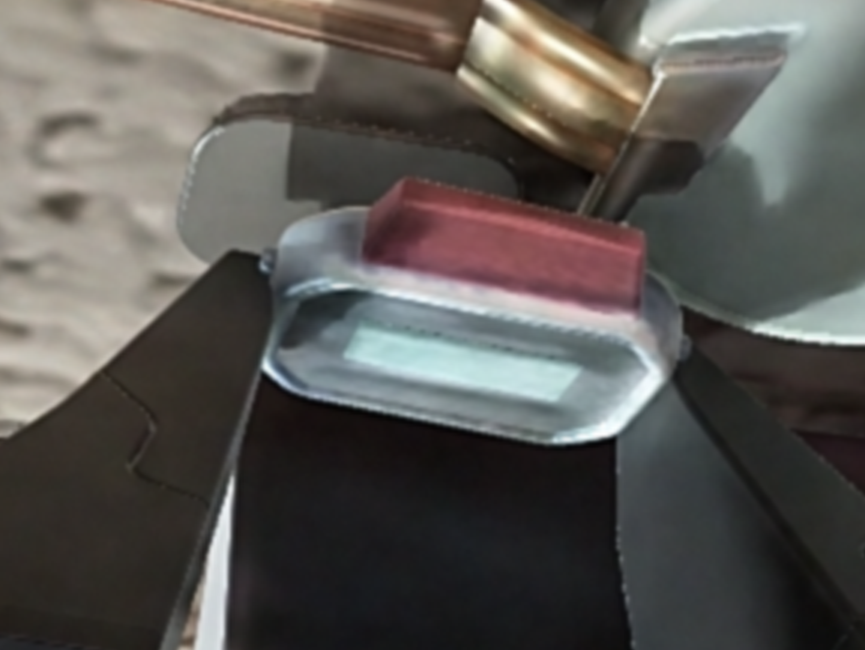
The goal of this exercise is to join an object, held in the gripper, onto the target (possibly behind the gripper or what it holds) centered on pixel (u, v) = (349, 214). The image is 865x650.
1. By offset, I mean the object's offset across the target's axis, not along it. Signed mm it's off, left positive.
-10.7 mm

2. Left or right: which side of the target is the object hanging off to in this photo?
right

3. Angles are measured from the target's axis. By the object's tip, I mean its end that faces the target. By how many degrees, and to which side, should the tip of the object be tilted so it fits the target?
7° to the left

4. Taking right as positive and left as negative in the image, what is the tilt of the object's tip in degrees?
7°

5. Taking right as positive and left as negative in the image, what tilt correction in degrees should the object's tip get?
-7°

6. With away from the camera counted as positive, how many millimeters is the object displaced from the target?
-1.9 mm

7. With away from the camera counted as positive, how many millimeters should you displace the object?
1.9 mm

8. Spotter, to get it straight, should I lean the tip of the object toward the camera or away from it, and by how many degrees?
Away from the camera, 12°

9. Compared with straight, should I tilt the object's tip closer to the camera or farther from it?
Farther from the camera.

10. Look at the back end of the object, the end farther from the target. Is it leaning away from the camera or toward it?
Away
